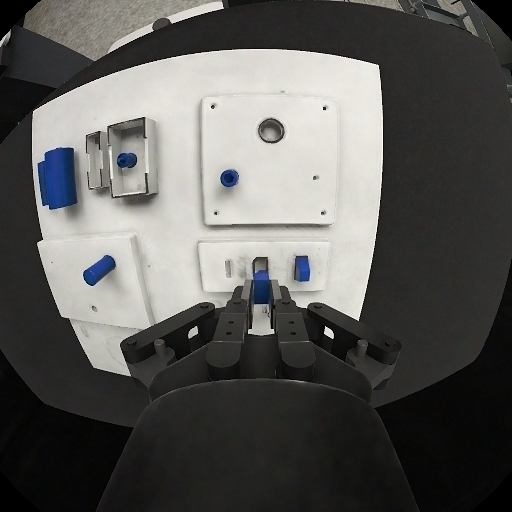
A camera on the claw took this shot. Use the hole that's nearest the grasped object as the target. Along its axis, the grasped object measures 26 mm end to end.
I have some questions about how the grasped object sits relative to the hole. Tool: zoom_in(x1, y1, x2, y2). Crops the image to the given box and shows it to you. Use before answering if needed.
zoom_in(220, 220, 320, 320)
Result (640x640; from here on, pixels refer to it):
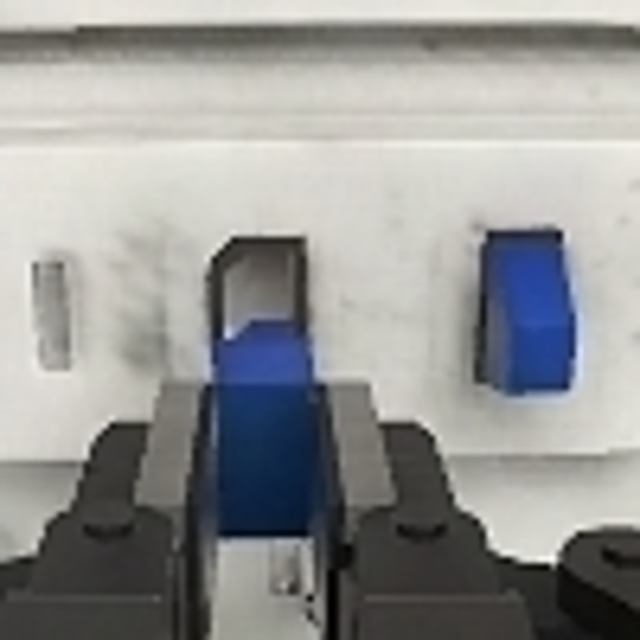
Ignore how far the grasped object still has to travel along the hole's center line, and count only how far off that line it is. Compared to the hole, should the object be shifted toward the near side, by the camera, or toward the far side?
Toward the near side, 5.4 mm.
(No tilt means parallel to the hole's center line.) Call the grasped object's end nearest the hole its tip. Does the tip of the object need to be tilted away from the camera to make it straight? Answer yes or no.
no
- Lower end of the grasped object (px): [259, 380]
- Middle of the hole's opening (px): [257, 313]
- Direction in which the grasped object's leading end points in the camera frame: [-0.01, -0.30, 0.95]
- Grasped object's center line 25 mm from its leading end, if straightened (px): [263, 475]
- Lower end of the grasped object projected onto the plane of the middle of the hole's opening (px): [258, 348]
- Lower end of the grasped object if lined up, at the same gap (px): [258, 344]
